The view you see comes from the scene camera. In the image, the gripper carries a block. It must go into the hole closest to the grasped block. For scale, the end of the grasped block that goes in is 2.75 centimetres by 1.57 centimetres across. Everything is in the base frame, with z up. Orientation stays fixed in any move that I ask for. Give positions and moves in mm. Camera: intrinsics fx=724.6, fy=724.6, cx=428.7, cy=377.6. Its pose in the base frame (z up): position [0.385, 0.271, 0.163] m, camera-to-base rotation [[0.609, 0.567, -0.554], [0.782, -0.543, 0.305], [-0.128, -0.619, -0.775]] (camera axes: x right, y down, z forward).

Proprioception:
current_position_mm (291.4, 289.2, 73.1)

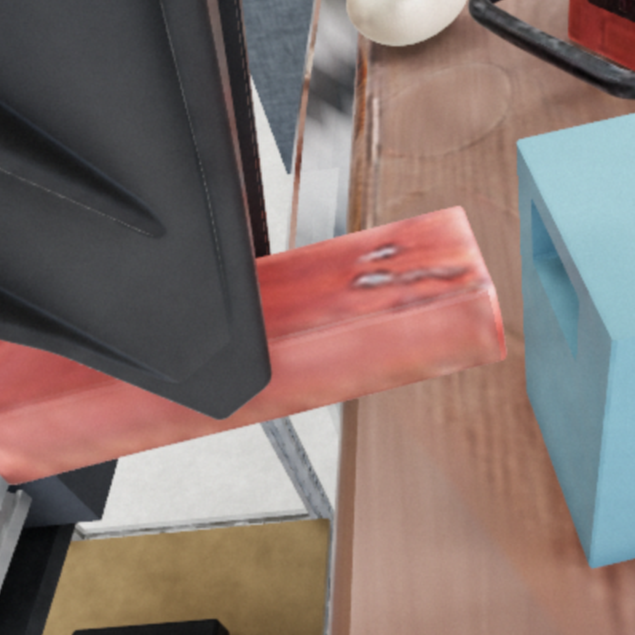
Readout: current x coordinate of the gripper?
291.4
